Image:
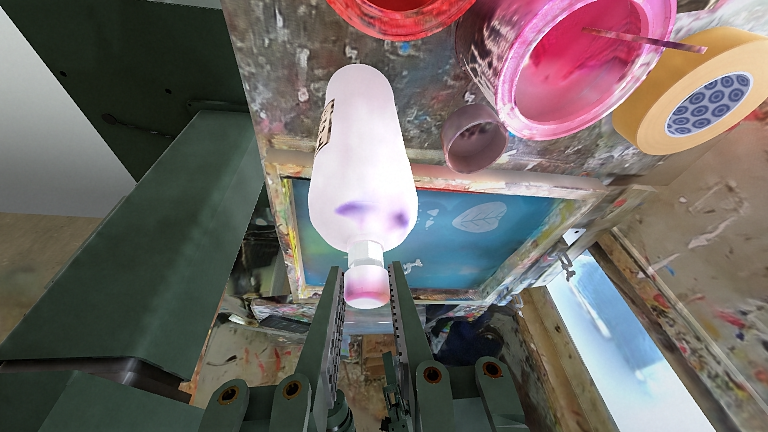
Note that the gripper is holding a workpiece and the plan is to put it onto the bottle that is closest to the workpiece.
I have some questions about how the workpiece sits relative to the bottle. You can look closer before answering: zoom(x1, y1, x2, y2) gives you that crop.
zoom(310, 240, 410, 340)
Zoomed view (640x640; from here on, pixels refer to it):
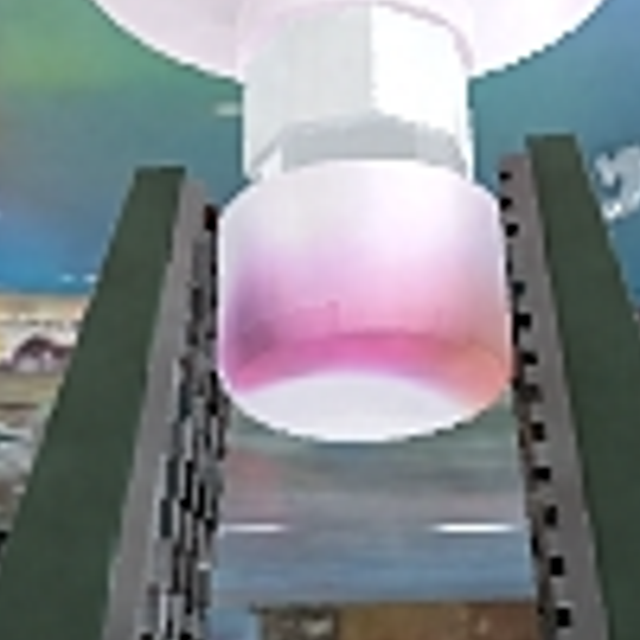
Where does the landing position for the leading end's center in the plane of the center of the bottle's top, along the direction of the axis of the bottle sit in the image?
(361,181)
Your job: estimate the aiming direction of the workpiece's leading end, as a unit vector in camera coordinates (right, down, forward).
[-0.08, -0.74, 0.66]
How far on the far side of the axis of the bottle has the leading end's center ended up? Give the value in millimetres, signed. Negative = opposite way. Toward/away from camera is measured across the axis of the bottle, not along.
1.6
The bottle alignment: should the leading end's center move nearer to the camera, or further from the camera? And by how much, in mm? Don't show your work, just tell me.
nearer, 1.6 mm
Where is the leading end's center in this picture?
(363,231)
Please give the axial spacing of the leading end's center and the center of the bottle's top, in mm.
5.4 mm
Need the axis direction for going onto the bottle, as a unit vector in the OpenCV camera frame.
[-0.06, -0.75, 0.66]
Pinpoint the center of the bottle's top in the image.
(359,173)
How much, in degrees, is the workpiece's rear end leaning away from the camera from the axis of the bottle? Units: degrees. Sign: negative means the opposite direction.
0
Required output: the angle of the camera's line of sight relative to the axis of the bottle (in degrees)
59 degrees
